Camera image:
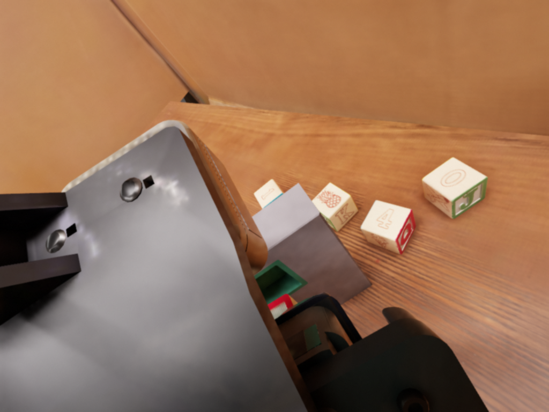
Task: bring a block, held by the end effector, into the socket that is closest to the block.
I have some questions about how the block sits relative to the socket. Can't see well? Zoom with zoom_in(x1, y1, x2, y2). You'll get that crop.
zoom_in(210, 210, 330, 330)
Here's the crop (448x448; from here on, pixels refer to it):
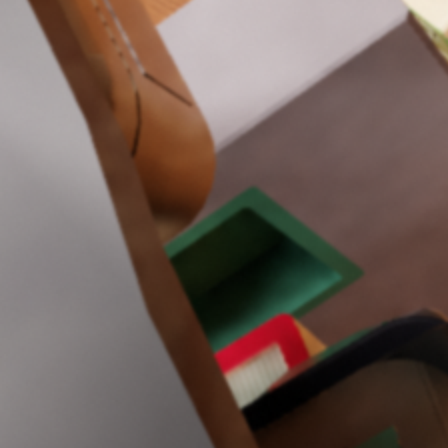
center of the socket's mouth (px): (214, 301)
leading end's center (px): (249, 389)
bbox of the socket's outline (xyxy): [68, 205, 343, 381]
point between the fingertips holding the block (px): (274, 441)
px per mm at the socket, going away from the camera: 3.0
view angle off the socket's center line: 61°
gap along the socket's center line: 15.2 mm
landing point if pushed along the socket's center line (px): (218, 308)
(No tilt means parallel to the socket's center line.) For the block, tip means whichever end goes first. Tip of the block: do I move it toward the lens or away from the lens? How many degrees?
Toward the lens, 3°
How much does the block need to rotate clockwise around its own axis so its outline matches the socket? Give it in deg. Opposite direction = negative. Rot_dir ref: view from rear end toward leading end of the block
-4
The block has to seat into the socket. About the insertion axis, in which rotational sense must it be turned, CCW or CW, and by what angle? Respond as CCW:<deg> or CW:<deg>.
CCW:4
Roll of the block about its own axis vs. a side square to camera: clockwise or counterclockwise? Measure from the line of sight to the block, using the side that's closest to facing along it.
counterclockwise
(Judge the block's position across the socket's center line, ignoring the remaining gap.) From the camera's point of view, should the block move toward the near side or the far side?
Toward the near side.
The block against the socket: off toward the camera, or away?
away
